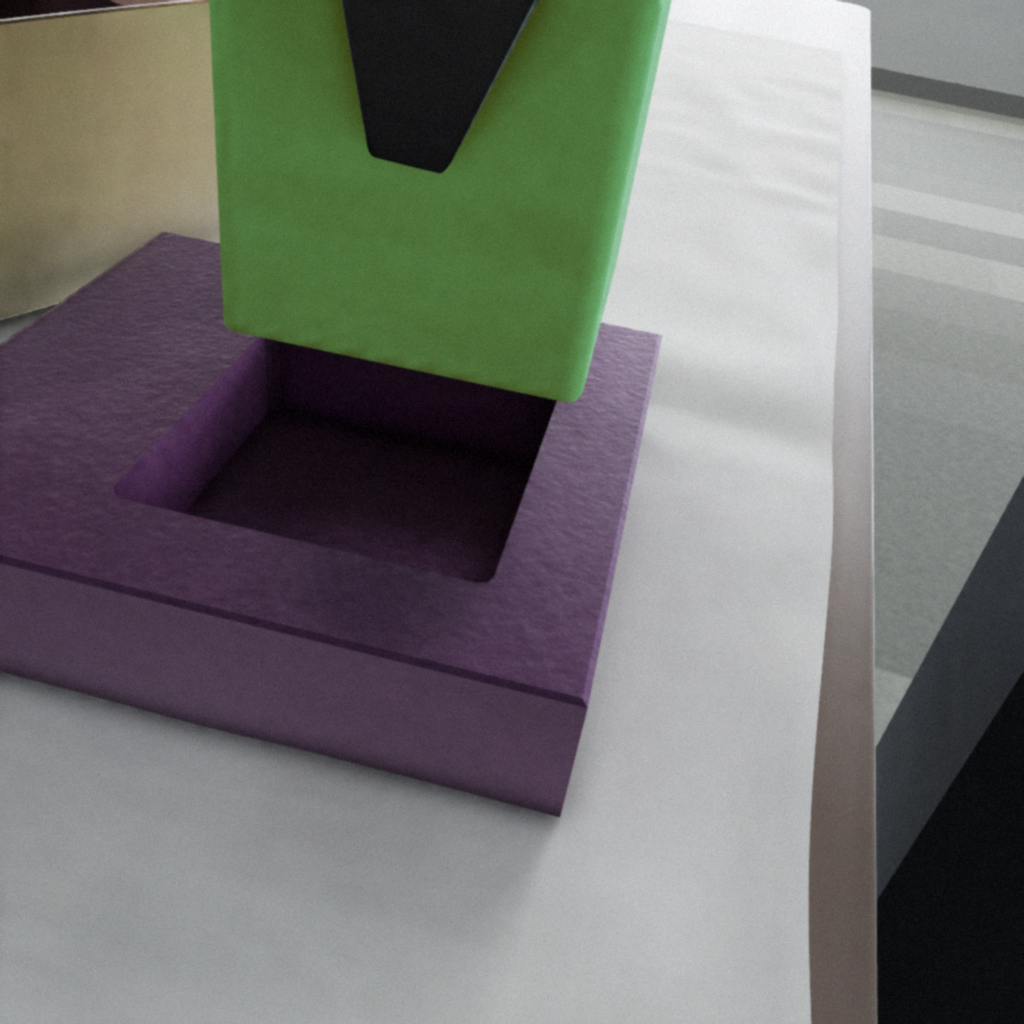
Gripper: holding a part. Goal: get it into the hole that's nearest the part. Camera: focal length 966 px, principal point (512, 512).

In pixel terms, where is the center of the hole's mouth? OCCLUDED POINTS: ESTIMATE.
(361, 435)

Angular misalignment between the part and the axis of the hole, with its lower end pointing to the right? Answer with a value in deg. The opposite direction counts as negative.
-1

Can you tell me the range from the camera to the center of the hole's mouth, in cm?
17.2 cm

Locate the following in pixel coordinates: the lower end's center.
(441, 298)

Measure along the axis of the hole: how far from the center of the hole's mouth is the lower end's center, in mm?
16.4 mm

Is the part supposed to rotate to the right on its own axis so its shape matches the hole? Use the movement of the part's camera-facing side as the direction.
no

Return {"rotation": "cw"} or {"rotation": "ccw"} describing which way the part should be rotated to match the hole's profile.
{"rotation": "cw"}

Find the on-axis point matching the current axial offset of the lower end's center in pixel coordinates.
(364, 352)

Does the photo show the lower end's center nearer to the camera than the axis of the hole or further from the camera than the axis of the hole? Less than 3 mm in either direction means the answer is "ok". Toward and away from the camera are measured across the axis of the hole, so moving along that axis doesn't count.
further

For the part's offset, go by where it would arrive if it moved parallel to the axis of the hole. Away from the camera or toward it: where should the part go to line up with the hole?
Toward it

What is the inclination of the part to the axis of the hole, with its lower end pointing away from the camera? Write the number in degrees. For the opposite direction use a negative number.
-1

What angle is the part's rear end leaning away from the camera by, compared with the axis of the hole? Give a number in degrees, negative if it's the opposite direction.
+1

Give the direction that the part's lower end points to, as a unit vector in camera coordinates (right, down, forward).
[-0.14, 0.79, 0.59]

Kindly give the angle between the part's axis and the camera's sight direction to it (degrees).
65

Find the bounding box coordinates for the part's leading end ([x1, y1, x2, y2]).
[220, 216, 613, 409]

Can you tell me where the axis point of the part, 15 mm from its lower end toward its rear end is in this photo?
(448, 220)

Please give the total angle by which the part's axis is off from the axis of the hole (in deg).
1
